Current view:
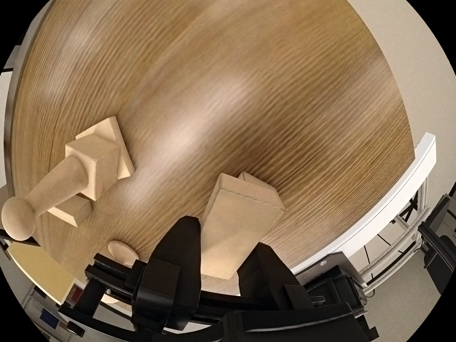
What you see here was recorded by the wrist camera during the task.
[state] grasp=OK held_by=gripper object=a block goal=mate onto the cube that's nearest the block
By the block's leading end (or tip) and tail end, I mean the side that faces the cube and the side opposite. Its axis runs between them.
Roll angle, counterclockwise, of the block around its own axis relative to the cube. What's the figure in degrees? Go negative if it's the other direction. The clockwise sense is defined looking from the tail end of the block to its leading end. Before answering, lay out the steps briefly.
Across its leading end, its midline runs from (200, 220) to (248, 233)
Matched to the cube, that would run from (201, 217) to (247, 235)
So it's rolled about 7° counterclockwise
Answer: 7

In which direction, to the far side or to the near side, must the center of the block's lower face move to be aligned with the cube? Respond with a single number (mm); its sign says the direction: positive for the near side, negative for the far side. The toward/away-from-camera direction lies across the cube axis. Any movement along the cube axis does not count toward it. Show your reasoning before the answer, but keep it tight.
Leading end at (225, 227), cube at (254, 220)
Gap along the axis ≈ 10.4 mm
Pushed straight on, it lands at (225, 215)
Its miss has a component of 7.8 px to the near side
Scale that way ≈ 1.24 px/mm
Offset = 7.8 / 1.24 = 6.3 mm
Answer: -6.3

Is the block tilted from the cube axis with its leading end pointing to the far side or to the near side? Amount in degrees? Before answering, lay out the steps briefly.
Leading end at (225, 227)
10 mm back along its center line: (225, 240)
If it were straight, that would be at (225, 240)
The difference has a component of 0.1 px to the near side
At about 1.32 px/mm, that's 0.1 / 1.32 = 0.1 mm
Its tail end leans asin(0.1 / 10) = 1° that way, so its leading end points to the far side
Answer: Far side, 1°

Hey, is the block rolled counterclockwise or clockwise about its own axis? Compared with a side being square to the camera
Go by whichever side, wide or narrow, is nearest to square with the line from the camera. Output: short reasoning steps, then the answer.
Across its leading end, its midline runs from (200, 220) to (248, 233)
Square to the camera, that would run from (199, 227) to (251, 227)
So it's rolled about 22° clockwise
Answer: Clockwise

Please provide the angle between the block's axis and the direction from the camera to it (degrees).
42°

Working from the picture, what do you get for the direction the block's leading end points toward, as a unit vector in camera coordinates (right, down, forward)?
[-0.02, -0.40, 0.92]
